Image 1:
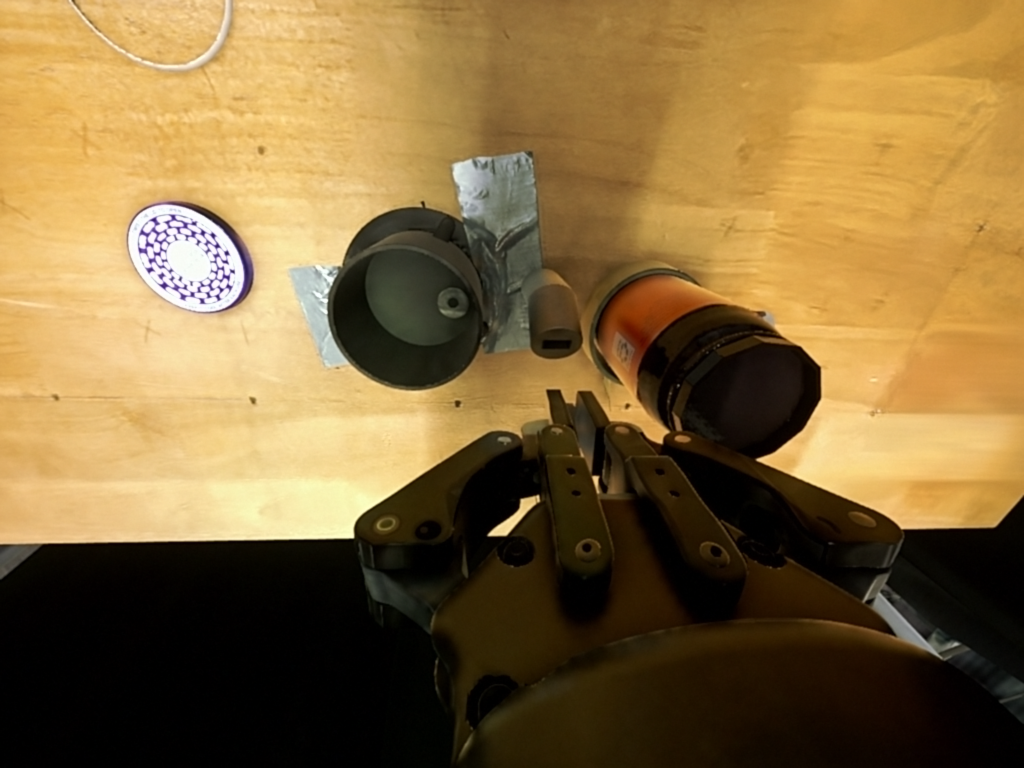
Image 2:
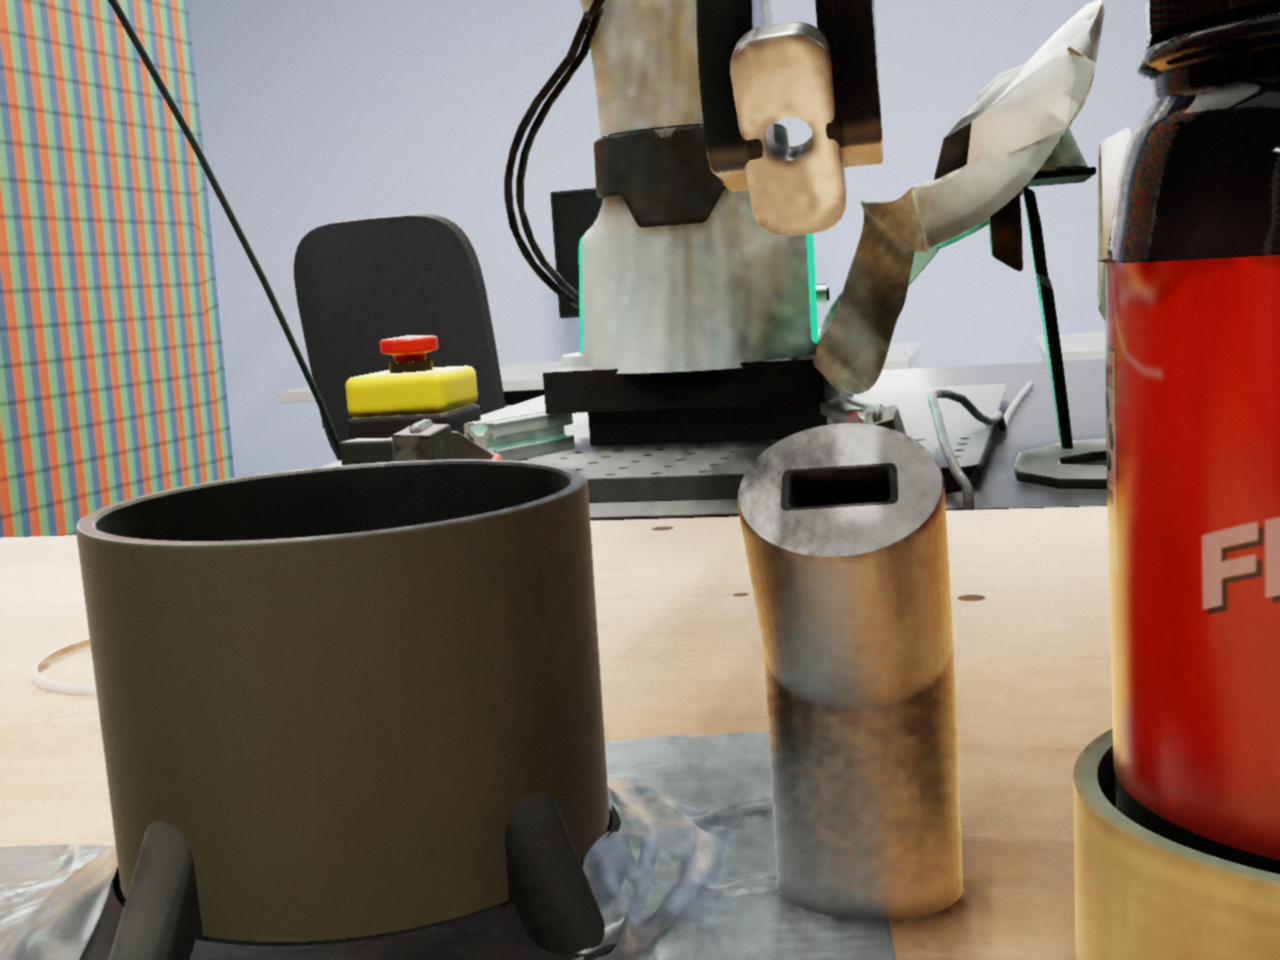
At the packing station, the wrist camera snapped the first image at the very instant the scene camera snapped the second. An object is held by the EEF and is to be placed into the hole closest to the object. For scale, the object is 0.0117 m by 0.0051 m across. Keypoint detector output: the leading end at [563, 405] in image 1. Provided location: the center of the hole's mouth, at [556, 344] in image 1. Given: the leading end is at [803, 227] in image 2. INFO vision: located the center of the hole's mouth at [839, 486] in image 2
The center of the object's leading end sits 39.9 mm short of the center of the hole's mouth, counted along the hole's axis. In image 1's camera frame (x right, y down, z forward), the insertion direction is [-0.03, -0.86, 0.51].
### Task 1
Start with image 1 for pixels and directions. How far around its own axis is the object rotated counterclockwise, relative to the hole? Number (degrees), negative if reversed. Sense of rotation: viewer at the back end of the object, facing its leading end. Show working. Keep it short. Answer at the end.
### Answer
Across its leading end, its midline runs from [553, 404] to [573, 405]
Matched to the hole, that would run from [553, 405] to [573, 405]
So it's rolled about 1° clockwise
So: -1
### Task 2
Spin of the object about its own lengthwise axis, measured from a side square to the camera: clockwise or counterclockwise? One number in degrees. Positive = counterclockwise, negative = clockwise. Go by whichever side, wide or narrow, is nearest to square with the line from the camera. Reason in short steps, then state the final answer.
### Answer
Across its leading end, its midline runs from [553, 404] to [573, 405]
Square to the camera, that would run from [553, 406] to [573, 404]
So it's rolled about 13° clockwise
So: -13
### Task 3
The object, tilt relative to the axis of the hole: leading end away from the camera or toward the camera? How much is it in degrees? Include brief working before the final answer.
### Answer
Leading end at [563, 405]
10 mm back along its center line: [565, 422]
If it were straight, that would be at [565, 423]
The difference has a component of 1.0 px toward the camera
At about 0.87 px/mm, that's 1.0 / 0.87 = 1.1 mm
Its back end leans asin(1.1 / 10) = 6° that way, so its leading end points away from the camera
So: away, 6°
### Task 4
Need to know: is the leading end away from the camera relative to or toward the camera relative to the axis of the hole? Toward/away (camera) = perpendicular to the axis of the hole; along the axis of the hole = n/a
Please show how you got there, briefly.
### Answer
Image 1: leading end at [563, 405], hole at [556, 344]
Image 2: leading end at [803, 227], hole at [839, 486]
Let g be the gap along the axis, d the offset away from image 1's camera, and s the offset to the right in image 1
s ≈ 0.0 mm
In image 1 it looks 29.6 mm out along the axis: 0.81 g + 0.59 d = 29.6
In image 2 it looks 33.0 mm out along the axis: 0.76 g - 0.65 d + 0.08 s = 33.0
Solving: g = 39.7 mm, d = -4.3 mm
So: toward
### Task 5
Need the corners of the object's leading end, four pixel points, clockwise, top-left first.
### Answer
[553, 401], [574, 402], [572, 408], [552, 407]
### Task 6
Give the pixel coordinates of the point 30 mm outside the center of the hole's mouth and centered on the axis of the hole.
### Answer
[561, 391]
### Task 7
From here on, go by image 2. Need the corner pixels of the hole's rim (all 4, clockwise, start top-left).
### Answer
[789, 472], [889, 465], [890, 501], [788, 507]
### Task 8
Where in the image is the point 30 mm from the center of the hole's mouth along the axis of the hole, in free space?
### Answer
[818, 311]
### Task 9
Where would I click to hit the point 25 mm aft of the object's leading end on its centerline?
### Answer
[776, 32]
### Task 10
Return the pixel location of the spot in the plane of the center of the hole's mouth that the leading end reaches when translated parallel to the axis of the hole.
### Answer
[832, 466]
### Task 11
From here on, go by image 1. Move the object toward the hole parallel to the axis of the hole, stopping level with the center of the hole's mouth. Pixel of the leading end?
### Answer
[556, 339]
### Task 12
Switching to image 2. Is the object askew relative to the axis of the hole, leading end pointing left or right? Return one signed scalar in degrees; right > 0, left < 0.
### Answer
1
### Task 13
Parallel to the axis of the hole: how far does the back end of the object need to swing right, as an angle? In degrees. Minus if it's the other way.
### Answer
1
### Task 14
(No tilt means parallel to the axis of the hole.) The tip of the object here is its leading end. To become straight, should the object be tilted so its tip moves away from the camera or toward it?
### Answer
It should be tilted so its tip moves away from the camera.
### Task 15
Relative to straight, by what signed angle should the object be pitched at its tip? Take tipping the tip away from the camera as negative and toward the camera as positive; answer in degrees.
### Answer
-6°
